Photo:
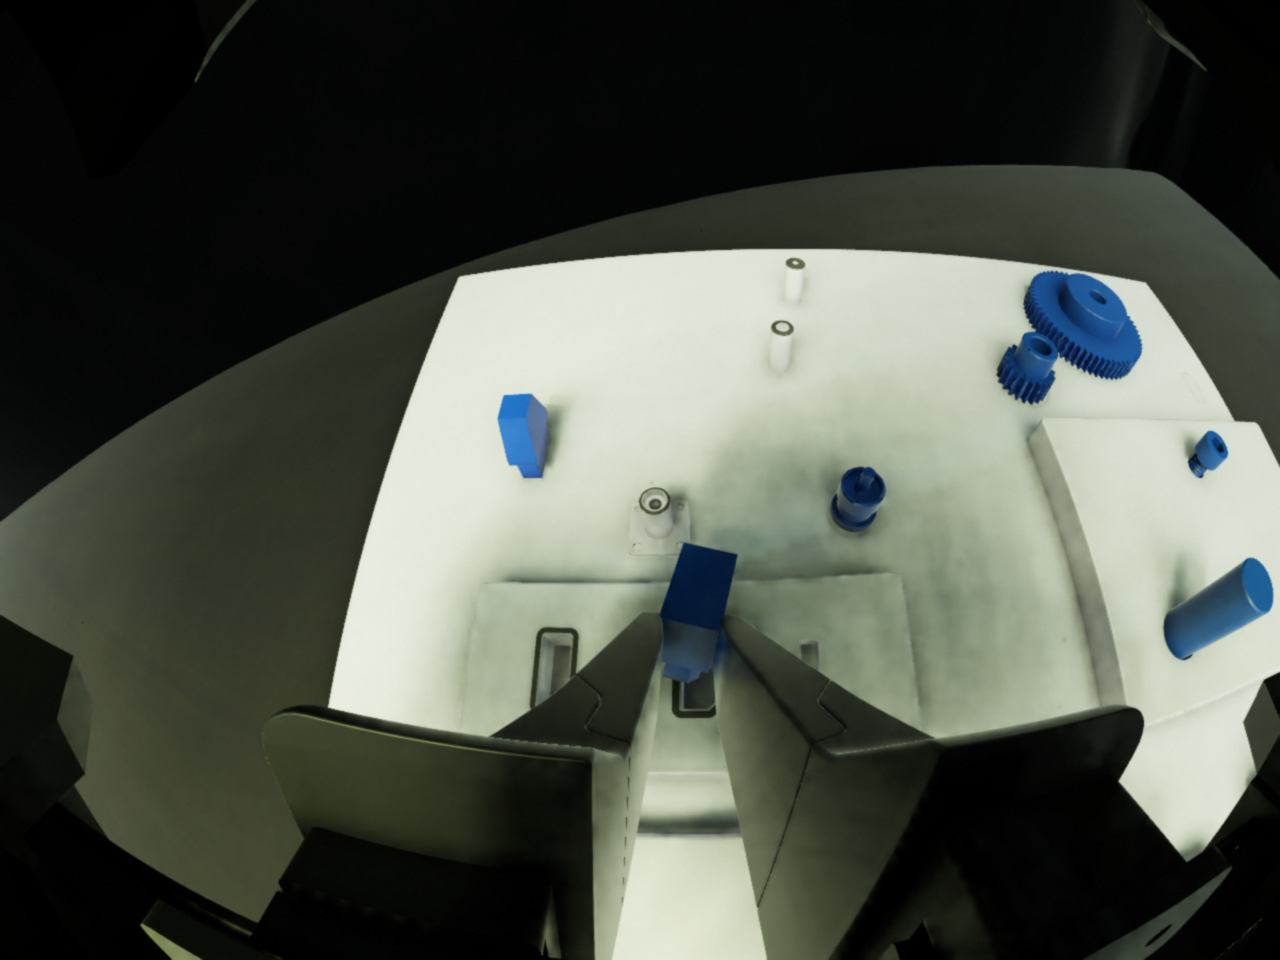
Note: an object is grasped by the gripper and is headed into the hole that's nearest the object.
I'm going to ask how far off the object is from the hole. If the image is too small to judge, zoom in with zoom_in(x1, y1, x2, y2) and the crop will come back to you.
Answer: zoom_in(620, 560, 800, 740)
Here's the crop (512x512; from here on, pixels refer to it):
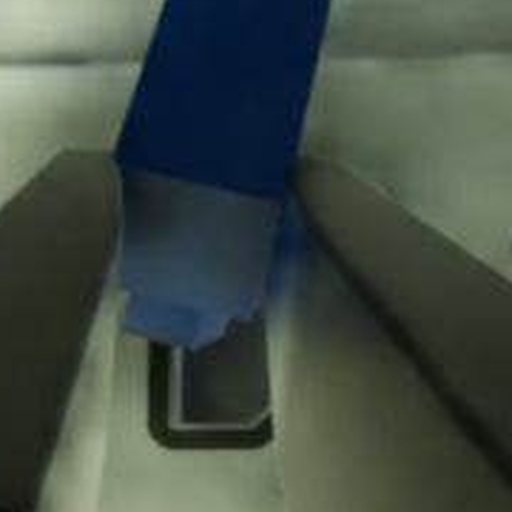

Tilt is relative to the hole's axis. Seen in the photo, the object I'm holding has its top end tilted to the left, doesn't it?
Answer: No

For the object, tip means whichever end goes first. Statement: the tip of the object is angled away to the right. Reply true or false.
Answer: false
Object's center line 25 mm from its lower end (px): (227, 79)

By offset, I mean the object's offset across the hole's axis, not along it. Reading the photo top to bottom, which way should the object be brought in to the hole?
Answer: Toward the bottom

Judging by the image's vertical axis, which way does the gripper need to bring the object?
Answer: Down

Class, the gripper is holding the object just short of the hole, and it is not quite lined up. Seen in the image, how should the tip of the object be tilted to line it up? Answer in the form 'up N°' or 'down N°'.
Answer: up 18°

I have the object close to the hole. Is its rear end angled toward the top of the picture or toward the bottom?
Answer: Top
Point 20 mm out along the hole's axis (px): (232, 261)

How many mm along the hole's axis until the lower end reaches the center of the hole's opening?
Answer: Hard to tell from nearly end-on: roughly 0 to 15 mm. A look from the side would help.
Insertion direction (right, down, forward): [0.12, 0.53, 0.84]
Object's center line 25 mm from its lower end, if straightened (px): (181, 176)
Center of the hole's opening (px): (234, 317)
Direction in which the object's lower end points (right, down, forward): [-0.03, 0.77, 0.64]
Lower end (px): (193, 263)
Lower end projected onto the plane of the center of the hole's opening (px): (195, 276)
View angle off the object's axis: 33°
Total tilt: 20°
